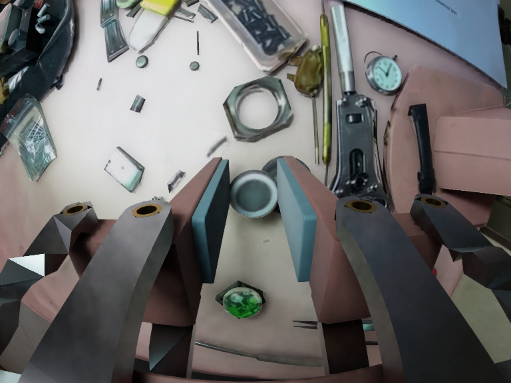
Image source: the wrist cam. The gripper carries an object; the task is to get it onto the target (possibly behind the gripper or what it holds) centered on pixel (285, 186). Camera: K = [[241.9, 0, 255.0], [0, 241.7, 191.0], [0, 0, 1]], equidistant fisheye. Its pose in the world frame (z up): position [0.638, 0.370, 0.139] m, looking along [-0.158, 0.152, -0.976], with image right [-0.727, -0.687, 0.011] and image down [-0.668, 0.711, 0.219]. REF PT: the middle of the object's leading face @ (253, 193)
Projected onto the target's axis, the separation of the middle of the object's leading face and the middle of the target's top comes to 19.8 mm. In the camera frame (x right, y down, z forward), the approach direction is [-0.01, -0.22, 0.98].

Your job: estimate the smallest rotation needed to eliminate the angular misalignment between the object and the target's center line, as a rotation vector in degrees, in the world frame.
[5, 5, 0]
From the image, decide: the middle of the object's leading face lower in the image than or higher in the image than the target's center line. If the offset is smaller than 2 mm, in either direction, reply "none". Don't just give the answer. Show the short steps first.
Leading end at (253, 193), target at (285, 186)
Gap along the axis ≈ 19.8 mm
Pushed straight on, it lands at (253, 185)
Its miss has a component of 1.1 px toward the top of the picture
Scale that way ≈ 1.77 px/mm
Offset = 1.1 / 1.77 = 0.6 mm
Answer: none
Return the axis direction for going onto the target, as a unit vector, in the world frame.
[0.00, 0.00, -1.00]
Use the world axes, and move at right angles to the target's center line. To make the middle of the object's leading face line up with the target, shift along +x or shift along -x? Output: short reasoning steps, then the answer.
Move right ≈ 17.9 mm, along [-0.73, -0.69, 0.00]
Move toward the bottom of the picture ≈ 0.6 mm, along [-0.69, 0.73, 0.00]
x: 17.9 × -0.73 + 0.6 × -0.69 = -13.5 mm
Answer: -x
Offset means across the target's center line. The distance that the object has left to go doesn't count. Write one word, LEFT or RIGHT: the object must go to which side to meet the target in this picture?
RIGHT
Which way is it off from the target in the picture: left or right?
Left
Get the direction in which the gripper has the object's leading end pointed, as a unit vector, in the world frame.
[0.09, -0.09, -0.99]
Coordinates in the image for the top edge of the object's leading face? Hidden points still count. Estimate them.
(253, 168)
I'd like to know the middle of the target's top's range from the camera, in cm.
13.5 cm
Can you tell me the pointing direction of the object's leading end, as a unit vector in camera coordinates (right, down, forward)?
[-0.02, -0.34, 0.94]
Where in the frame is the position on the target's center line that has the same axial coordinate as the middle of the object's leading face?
(291, 194)
